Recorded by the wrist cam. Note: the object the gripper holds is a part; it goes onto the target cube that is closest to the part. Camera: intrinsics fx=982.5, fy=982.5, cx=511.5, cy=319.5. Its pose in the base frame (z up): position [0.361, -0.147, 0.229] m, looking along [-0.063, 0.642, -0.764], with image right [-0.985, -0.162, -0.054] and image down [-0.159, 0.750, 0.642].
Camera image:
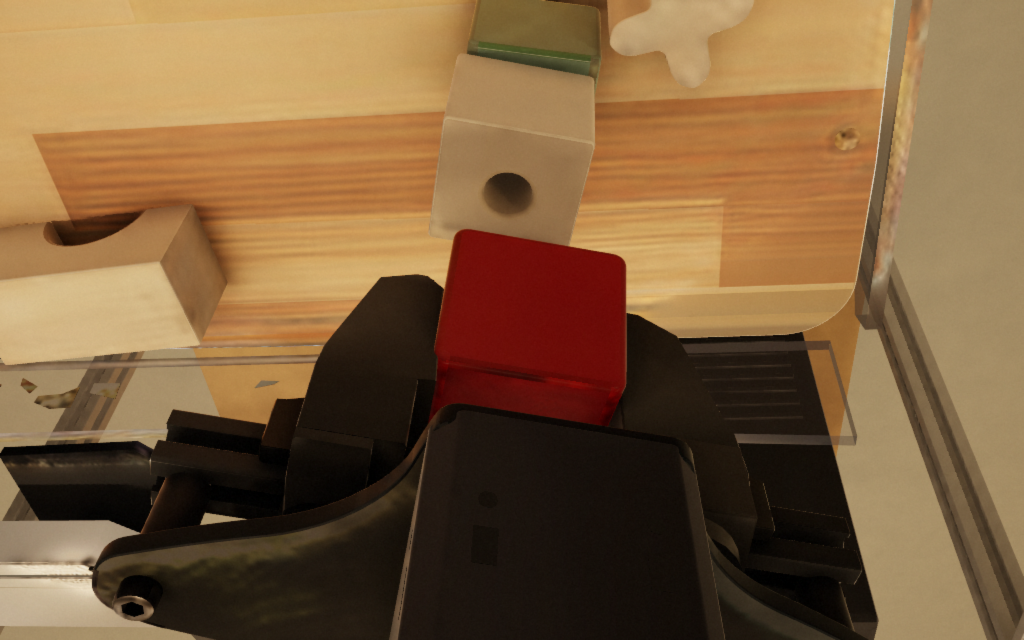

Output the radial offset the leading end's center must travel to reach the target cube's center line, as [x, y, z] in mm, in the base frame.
[5.1, 0.5, 0.0]
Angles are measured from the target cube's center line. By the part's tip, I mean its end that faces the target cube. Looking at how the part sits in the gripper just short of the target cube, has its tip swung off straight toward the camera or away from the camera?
Its tip has swung 9° toward the camera.
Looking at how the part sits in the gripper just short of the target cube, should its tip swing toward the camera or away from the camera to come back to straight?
Its tip should swing 9° away from the camera.
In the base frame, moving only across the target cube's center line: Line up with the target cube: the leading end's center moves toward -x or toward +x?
+x
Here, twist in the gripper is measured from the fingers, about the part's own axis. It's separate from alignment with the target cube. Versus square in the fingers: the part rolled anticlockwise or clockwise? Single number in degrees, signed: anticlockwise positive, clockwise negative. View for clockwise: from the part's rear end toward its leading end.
0
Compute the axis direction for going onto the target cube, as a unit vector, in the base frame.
[0.00, 0.00, -1.00]
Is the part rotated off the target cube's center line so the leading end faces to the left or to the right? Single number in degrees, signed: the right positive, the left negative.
1
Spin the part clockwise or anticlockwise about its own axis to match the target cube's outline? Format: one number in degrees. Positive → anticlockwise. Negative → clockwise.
1
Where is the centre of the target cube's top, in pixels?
[508, 192]
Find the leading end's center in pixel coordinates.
[526, 297]
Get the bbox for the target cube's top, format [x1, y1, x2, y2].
[426, 116, 597, 261]
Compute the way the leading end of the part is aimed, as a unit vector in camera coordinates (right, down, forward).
[0.07, -0.75, 0.66]
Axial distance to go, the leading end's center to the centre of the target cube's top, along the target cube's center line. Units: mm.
33.6 mm
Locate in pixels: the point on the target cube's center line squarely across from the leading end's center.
[497, 295]
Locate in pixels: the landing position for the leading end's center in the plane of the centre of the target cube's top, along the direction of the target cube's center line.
[533, 194]
